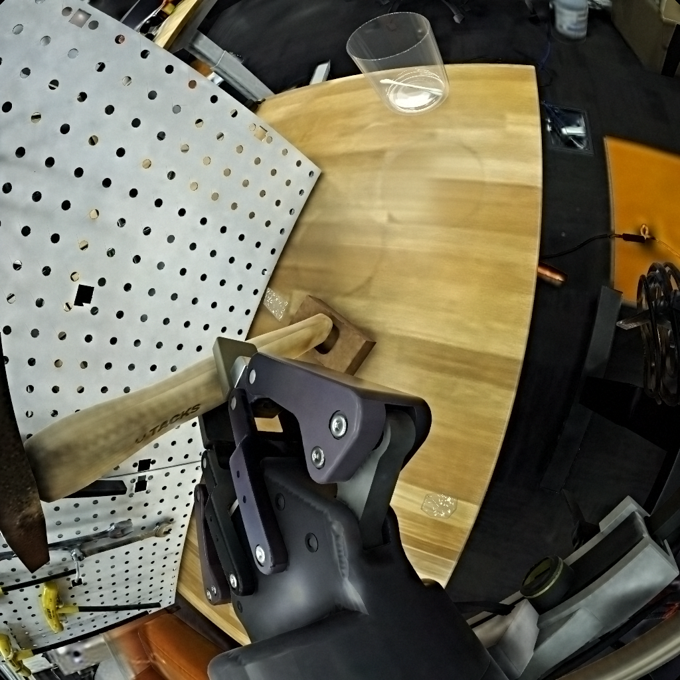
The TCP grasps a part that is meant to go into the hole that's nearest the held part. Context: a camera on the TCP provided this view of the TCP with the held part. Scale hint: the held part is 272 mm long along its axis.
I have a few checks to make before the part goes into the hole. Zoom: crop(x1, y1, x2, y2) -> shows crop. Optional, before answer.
crop(250, 250, 390, 390)
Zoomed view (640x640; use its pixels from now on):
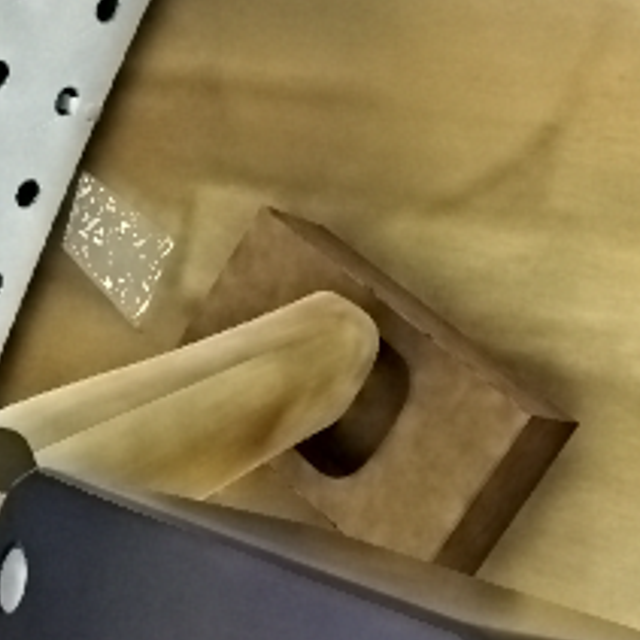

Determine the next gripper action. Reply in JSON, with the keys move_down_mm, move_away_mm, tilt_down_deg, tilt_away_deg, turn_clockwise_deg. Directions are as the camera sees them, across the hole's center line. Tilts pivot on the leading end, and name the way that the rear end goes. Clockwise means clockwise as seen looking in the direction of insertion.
{"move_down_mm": 7.9, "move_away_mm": -0.2, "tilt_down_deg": -13, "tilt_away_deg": 13, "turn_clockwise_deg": 0}
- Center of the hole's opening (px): (347, 403)
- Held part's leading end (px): (323, 359)
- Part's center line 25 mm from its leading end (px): (276, 381)
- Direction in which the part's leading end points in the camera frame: [0.28, -0.19, 0.94]
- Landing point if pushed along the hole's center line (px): (354, 365)
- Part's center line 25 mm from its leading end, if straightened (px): (252, 345)
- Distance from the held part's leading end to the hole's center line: 7.9 mm
